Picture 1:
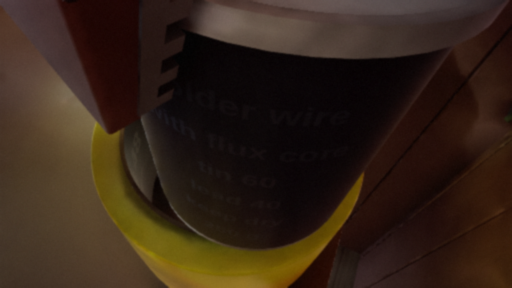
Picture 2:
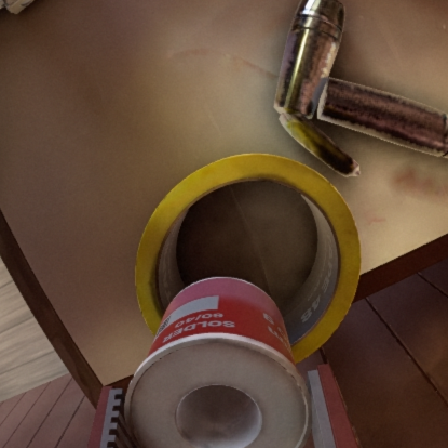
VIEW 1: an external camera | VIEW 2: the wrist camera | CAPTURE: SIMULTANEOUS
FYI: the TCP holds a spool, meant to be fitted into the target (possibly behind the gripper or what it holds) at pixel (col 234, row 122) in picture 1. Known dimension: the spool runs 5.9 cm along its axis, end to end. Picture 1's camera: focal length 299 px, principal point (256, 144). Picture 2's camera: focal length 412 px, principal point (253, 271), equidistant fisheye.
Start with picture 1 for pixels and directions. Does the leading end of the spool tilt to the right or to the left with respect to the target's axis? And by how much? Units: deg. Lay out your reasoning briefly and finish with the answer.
Leading end at (253, 159)
30 mm back along its center line: (267, 77)
If it were straight, that would be at (264, 78)
The difference has a component of 2.4 px to the right
At about 4.88 px/mm, that's 2.4 / 4.88 = 0.5 mm
Its back end leans asin(0.5 / 30) = 1° that way, so its leading end points to the left
Final answer: 1 degree left
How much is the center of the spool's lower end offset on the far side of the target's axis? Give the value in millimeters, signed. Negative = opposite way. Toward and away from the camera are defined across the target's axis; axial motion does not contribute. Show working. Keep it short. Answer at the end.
Picture 1: leading end at (253, 159), target at (234, 122)
Picture 2: leading end at (222, 335), target at (248, 276)
Let g be the gap along the axis, d the offset away from picture 1's camera, and s the offset to the right in picture 1
s ≈ 7.2 mm
In picture 1 it looks -10.3 mm out along the axis: 0.65 g + 0.76 d - 0.04 s = -10.3
In picture 2 it looks 24.2 mm out along the axis: 0.3 g - 0.68 d + 0.67 s = 24.2
Solving: g = 11.8 mm, d = -23.3 mm
Final answer: -23.3
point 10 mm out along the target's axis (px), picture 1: (234, 103)
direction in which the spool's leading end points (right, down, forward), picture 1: [-0.10, 0.60, 0.79]
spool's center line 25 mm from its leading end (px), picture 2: (221, 365)
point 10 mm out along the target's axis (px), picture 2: (248, 283)
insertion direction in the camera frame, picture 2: [-0.02, -0.29, 0.96]
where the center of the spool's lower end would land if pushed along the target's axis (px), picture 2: (224, 324)
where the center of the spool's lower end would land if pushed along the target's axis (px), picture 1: (250, 180)
